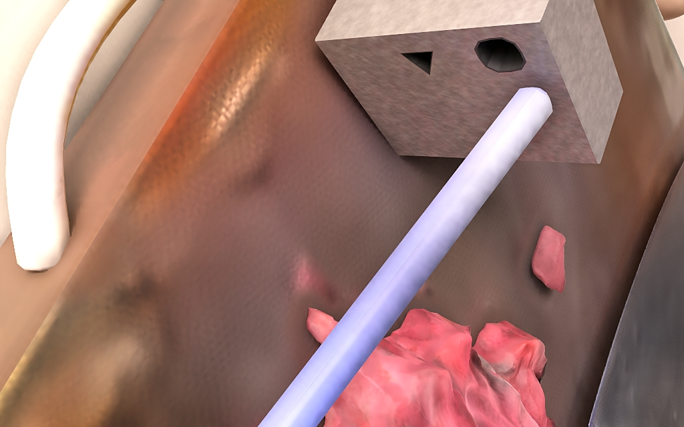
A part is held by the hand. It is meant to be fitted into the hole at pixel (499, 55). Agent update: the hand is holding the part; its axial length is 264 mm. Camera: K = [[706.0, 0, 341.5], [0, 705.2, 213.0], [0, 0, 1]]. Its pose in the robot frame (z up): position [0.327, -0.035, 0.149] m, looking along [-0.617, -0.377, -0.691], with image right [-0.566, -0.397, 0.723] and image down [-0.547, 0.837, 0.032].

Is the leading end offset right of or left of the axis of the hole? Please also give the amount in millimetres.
right, 9.3 mm
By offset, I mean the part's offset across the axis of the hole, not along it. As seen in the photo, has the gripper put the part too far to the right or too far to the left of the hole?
It has put it too far to the right.
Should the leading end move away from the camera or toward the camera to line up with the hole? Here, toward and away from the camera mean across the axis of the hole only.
toward
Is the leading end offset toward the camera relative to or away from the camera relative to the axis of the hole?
away
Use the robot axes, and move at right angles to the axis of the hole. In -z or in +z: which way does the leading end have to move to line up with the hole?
-z
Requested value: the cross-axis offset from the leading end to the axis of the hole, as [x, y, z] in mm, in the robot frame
[9.0, 0.0, -4.7]
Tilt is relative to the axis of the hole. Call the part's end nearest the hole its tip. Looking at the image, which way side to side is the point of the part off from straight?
Right
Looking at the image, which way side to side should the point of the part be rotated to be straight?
Left
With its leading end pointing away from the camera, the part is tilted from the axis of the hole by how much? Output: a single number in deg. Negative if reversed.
0
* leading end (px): (537, 97)
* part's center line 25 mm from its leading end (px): (464, 194)
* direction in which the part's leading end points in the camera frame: [0.60, -0.73, 0.33]
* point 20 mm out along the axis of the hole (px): (463, 142)
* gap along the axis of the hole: 3.0 mm
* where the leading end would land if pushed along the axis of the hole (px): (542, 85)
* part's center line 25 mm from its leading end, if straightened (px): (495, 210)
